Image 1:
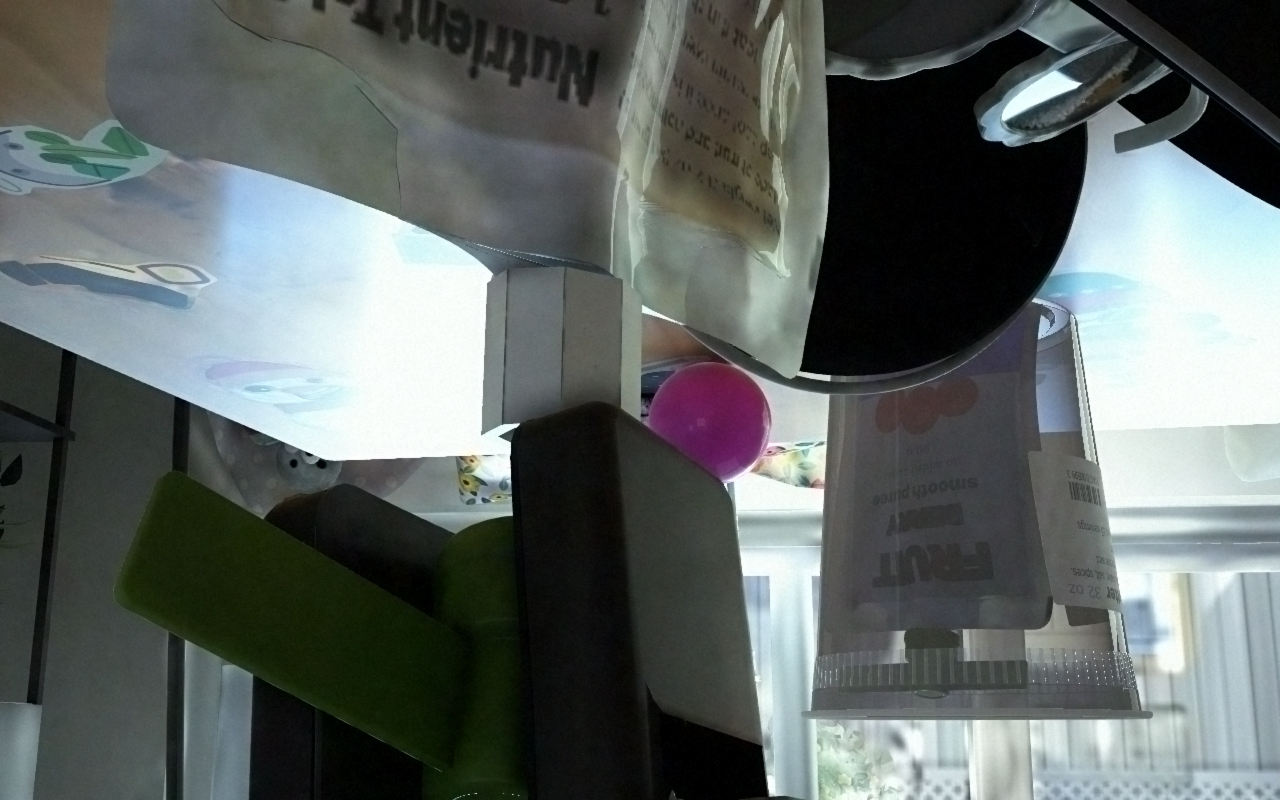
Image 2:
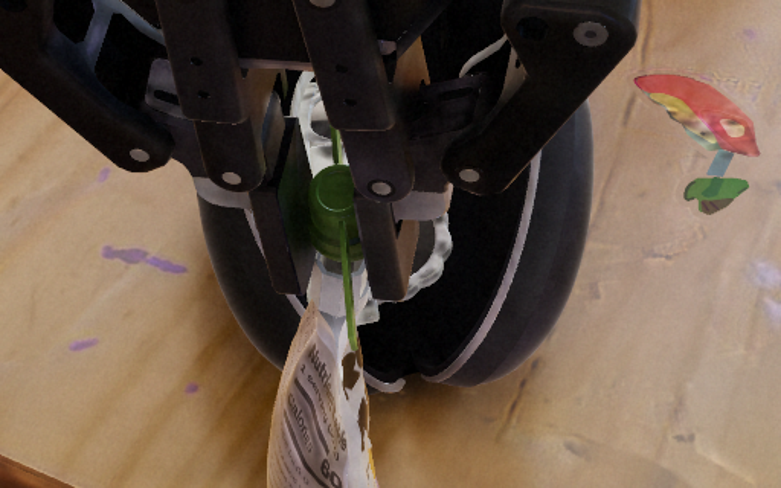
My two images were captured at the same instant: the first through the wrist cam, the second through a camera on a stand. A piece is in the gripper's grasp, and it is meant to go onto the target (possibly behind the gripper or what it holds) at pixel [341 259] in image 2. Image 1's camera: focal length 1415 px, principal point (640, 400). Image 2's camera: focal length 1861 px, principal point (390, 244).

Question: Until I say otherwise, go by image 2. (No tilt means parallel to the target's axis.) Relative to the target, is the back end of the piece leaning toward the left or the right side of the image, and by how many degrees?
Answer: Toward the left side, 8 degrees
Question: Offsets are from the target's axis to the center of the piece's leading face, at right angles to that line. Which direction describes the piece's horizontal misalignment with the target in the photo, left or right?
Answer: Right
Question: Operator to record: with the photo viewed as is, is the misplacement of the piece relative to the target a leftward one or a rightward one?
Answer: Rightward
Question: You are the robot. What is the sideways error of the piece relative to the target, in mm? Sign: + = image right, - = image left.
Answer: +0.7 mm
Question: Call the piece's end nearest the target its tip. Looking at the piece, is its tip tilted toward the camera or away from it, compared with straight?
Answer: away
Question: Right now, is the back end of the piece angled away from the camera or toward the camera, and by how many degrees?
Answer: Toward the camera, 25 degrees
